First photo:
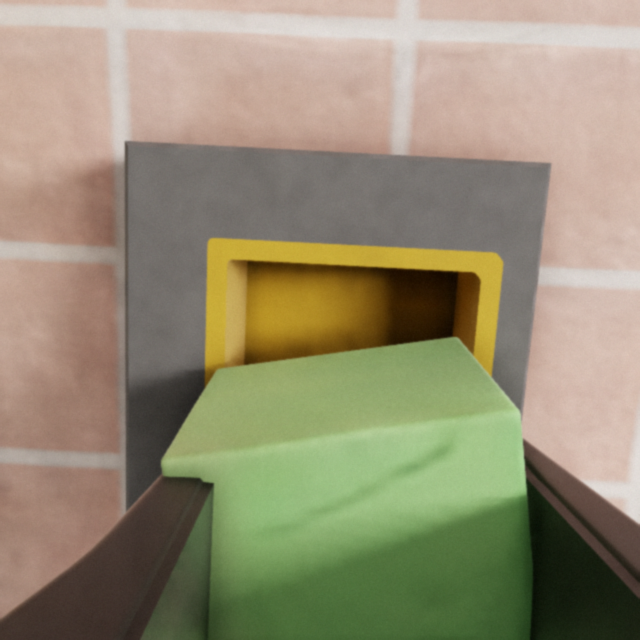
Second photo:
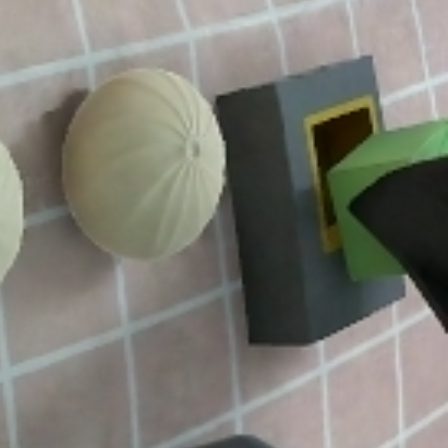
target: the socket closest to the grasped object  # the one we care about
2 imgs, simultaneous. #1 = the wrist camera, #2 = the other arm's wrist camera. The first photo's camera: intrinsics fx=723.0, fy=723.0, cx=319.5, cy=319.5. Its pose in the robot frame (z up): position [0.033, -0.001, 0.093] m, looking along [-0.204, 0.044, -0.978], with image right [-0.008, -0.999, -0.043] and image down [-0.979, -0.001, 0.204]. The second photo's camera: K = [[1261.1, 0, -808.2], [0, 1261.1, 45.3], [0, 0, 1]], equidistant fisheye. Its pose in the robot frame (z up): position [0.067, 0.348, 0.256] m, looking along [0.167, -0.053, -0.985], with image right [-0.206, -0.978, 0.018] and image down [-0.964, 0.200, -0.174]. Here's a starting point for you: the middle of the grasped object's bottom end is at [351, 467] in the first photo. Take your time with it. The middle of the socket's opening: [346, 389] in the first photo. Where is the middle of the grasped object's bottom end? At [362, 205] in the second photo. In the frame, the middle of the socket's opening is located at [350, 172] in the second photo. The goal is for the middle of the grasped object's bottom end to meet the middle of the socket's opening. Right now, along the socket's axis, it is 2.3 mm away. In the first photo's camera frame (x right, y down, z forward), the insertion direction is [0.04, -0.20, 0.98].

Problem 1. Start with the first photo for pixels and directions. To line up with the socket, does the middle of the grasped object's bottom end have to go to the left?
Yes
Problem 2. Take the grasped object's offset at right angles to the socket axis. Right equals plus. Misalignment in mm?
1.0 mm
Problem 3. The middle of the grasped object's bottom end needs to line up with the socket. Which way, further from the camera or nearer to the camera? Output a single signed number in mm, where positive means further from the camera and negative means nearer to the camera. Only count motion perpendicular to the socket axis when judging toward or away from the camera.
-10.9
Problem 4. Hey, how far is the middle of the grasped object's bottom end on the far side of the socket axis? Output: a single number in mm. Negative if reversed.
+10.9
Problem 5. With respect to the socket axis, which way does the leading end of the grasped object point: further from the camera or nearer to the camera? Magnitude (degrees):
0.0°
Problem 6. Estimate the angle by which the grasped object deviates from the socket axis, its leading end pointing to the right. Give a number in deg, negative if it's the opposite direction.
-3.2
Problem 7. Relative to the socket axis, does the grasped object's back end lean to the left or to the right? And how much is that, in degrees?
Right, 3.2°
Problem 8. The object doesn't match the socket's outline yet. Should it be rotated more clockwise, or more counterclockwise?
It should be rotated more clockwise.
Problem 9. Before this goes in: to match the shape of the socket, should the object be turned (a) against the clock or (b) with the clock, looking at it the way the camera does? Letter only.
b
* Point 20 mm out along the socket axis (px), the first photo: [344, 440]
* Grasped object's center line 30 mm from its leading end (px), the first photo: [368, 584]
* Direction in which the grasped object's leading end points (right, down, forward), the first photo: [-0.01, -0.20, 0.98]
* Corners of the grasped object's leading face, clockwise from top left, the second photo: [325, 173], [372, 133], [396, 235], [349, 280]
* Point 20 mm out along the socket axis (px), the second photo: [397, 165]
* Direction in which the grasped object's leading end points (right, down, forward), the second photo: [-0.07, 0.18, 0.98]
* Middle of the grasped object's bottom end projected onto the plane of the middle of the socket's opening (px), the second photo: [357, 206]
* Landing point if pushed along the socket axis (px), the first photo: [351, 460]
